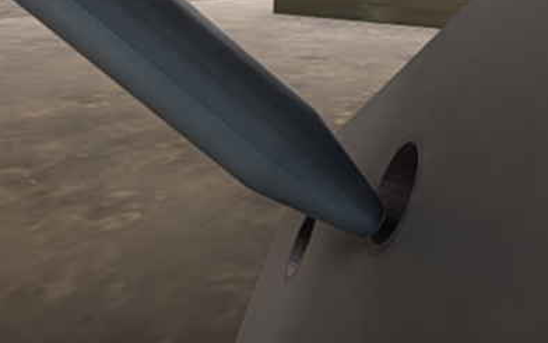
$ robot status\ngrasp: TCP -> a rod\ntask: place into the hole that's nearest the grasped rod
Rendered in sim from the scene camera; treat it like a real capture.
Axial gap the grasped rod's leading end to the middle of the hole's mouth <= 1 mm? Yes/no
Yes
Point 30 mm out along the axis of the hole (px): (214, 118)
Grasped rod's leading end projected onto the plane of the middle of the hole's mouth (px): (380, 225)
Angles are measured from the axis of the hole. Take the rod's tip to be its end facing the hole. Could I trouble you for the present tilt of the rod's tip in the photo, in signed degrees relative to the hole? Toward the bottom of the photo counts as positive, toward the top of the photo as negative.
+16°
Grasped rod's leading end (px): (375, 223)
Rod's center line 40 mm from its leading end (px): (173, 57)
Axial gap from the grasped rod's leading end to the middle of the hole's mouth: 0.7 mm
